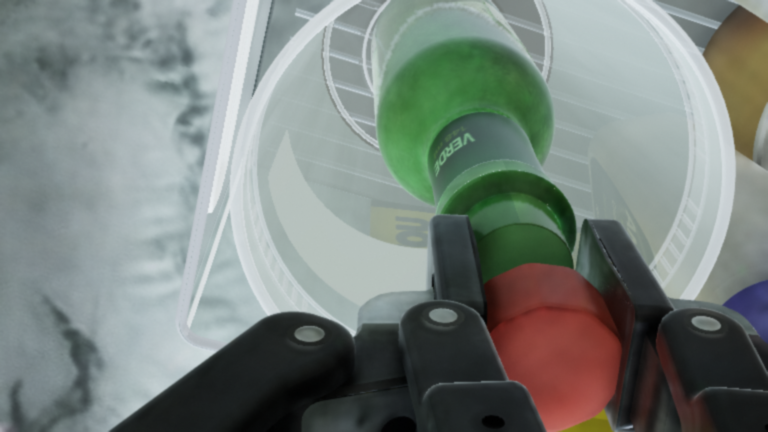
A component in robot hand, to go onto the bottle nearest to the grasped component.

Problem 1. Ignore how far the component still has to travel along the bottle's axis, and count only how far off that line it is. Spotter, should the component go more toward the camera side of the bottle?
Yes

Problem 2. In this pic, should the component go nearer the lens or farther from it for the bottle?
Nearer

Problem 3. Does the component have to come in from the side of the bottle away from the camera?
Yes

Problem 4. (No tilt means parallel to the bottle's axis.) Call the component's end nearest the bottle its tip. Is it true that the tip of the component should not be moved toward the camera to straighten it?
No

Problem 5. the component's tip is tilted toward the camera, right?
no

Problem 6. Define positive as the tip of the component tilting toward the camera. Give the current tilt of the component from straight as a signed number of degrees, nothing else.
-1.5
